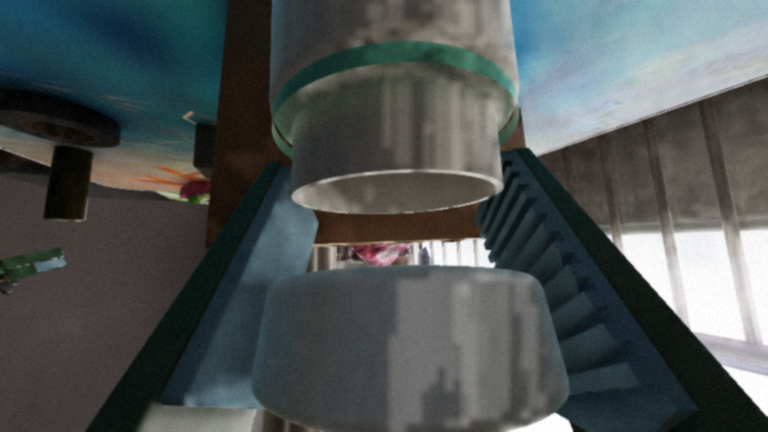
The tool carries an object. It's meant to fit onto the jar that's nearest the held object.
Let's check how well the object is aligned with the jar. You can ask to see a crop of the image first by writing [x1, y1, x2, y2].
[250, 22, 660, 432]
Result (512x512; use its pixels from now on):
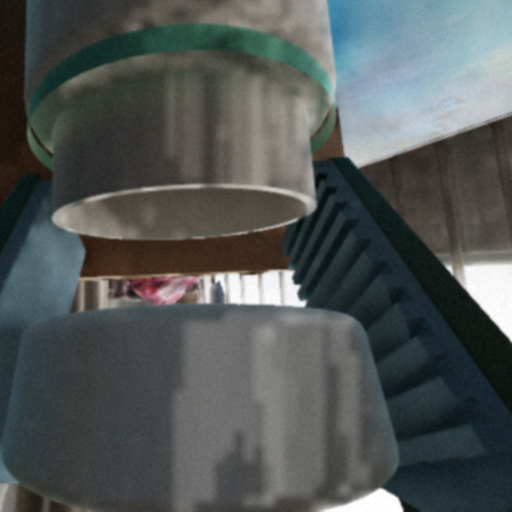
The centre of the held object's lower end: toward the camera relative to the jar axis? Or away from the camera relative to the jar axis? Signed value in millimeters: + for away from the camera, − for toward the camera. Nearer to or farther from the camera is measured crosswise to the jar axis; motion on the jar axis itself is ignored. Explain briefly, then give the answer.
Leading end at (187, 329), jar at (181, 223)
Gap along the axis ≈ 18.5 mm
Pushed straight on, it lands at (182, 223)
Its miss has a component of 0.3 px away from the camera
Scale that way ≈ 1.03 px/mm
Offset = 0.3 / 1.03 = 0.3 mm
Answer: 0.3
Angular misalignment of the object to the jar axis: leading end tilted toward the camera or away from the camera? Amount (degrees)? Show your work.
If it were straight, the object would be seen about 101° from end-on
It's seen about 84° from end-on
Its tail end leans 101 - 84 = 17° toward the camera, so its leading end points away from the camera
Answer: 17° away
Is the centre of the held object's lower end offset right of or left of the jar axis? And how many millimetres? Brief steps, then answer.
Leading end at (187, 329), jar at (181, 223)
Gap along the axis ≈ 18.5 mm
Pushed straight on, it lands at (182, 223)
Its miss has a component of 1.0 px right
Scale that way ≈ 5.58 px/mm
Offset = 1.0 / 5.58 = 0.2 mm
Answer: 0.2 mm right
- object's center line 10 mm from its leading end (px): (189, 395)
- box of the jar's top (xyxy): [50, 183, 317, 239]
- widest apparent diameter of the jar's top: 267 px
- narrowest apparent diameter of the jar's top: 55 px
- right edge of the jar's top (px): (305, 217)
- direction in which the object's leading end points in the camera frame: [-0.01, -0.92, 0.39]
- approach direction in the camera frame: [-0.04, -0.99, 0.12]
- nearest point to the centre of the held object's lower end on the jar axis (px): (186, 330)
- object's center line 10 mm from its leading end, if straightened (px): (189, 391)
